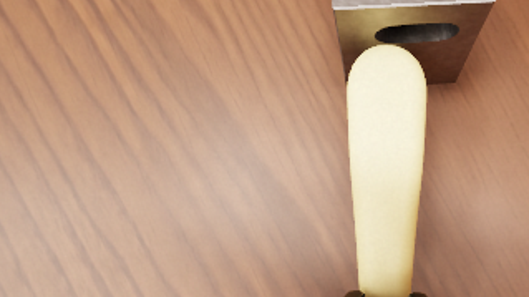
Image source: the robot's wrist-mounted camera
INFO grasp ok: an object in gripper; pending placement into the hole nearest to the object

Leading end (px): (387, 46)
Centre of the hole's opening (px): (417, 33)
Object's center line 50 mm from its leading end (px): (386, 220)

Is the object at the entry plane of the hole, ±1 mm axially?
Yes
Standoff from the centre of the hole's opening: 0.2 mm
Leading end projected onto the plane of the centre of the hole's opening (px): (387, 46)
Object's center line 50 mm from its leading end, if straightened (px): (404, 220)

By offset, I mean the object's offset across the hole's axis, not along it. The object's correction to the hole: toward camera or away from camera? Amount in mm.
Toward camera, 4.7 mm.

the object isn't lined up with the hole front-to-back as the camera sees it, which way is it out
back, away from the camera

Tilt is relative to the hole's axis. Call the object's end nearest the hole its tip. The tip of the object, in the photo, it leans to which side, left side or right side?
right

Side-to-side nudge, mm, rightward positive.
8.8 mm
